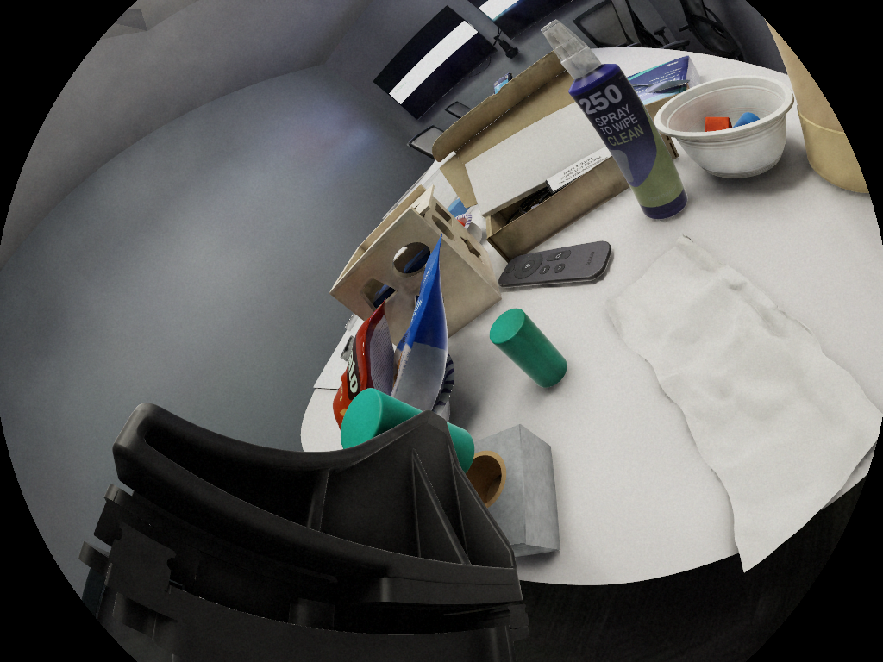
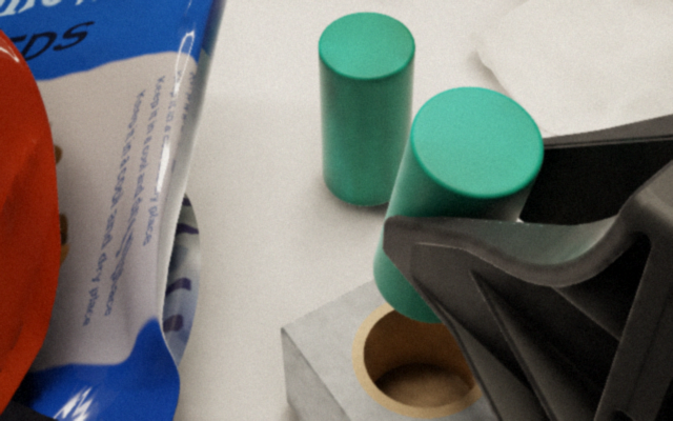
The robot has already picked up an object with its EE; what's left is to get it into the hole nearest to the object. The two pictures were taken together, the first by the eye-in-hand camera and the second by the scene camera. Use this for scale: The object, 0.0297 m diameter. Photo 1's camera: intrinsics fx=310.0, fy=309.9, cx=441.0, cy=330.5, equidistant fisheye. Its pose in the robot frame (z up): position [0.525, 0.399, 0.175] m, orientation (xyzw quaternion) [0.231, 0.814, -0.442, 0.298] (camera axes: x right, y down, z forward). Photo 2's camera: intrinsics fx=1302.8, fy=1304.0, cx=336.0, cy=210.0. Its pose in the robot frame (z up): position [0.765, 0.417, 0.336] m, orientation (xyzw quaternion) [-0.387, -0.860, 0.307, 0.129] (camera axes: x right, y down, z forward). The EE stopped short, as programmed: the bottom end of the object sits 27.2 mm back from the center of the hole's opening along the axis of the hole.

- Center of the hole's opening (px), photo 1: (478, 481)
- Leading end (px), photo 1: (452, 454)
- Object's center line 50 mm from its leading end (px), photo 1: (377, 428)
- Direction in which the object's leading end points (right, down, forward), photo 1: [0.66, 0.47, 0.58]
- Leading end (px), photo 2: (429, 272)
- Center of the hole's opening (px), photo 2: (424, 354)
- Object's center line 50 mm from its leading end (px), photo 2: (468, 165)
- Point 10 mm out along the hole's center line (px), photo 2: (425, 333)
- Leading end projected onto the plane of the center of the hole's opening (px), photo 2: (425, 331)
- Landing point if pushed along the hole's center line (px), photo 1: (484, 470)
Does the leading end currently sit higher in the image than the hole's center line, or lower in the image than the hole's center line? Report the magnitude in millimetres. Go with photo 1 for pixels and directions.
Higher, 7.1 mm
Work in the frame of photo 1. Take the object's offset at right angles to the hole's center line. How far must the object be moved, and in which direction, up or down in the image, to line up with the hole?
7.1 mm down
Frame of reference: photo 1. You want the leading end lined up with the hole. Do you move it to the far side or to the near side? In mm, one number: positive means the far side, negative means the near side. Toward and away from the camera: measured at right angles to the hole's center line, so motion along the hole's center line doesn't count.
0.4
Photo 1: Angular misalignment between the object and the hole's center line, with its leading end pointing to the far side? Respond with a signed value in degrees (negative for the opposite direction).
8
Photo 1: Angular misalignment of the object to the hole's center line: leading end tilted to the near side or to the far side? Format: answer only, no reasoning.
Far side
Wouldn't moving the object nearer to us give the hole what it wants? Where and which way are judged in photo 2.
Yes
